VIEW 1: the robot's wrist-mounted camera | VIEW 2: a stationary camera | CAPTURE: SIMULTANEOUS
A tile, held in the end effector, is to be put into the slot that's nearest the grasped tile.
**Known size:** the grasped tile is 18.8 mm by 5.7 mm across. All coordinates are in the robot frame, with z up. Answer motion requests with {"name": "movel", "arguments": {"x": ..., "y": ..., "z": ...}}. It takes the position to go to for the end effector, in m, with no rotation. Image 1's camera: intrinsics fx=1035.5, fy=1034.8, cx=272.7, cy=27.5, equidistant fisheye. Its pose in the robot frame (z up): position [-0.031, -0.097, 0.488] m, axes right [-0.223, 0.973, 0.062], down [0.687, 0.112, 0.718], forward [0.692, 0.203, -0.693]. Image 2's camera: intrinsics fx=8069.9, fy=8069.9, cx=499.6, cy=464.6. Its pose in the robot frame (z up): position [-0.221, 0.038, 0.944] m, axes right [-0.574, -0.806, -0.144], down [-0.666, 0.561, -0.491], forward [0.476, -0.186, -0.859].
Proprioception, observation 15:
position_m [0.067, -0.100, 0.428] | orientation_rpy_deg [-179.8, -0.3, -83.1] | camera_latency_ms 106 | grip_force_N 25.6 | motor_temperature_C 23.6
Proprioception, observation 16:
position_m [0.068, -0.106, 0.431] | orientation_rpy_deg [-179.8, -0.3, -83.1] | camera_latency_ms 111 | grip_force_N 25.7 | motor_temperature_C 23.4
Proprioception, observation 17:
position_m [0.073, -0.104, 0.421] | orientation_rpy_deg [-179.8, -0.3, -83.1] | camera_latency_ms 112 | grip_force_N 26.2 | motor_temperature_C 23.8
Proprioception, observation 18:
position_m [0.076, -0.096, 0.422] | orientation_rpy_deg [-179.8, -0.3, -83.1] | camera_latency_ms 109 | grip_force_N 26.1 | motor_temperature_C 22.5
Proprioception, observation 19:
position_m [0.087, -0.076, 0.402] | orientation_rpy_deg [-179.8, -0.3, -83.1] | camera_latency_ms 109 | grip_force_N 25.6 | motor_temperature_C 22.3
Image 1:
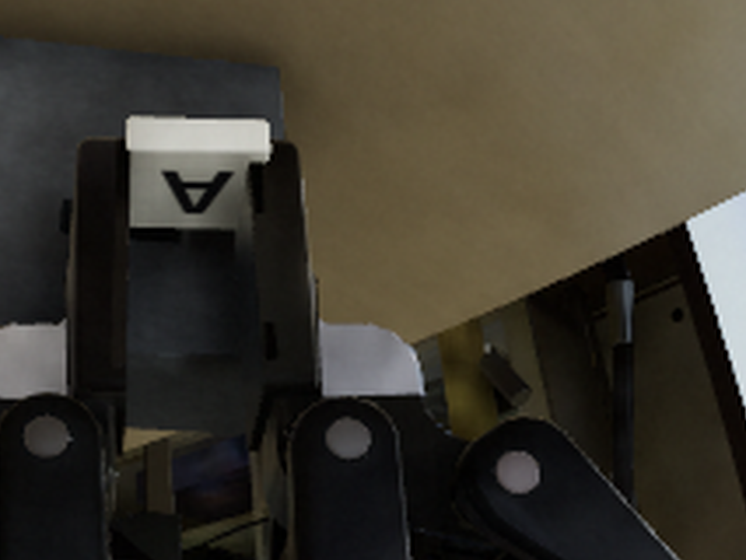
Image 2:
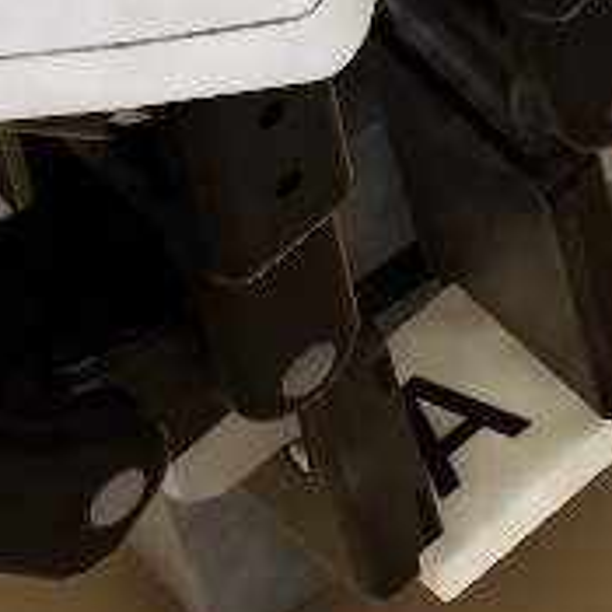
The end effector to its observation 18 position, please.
{"name": "movel", "arguments": {"x": 0.076, "y": -0.096, "z": 0.422}}
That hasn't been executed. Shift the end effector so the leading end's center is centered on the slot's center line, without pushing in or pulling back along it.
{"name": "movel", "arguments": {"x": 0.087, "y": -0.085, "z": 0.400}}
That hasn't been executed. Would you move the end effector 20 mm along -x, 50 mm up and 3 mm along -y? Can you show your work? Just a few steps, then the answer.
Now at [0.087, -0.076, 0.402]
Move by [-0.020, -0.003, 0.050]
x: 0.087 - 0.020 = 0.067
y: -0.076 - 0.003 = -0.079
z: 0.402 + 0.050 = 0.452
Answer: {"name": "movel", "arguments": {"x": 0.067, "y": -0.079, "z": 0.452}}
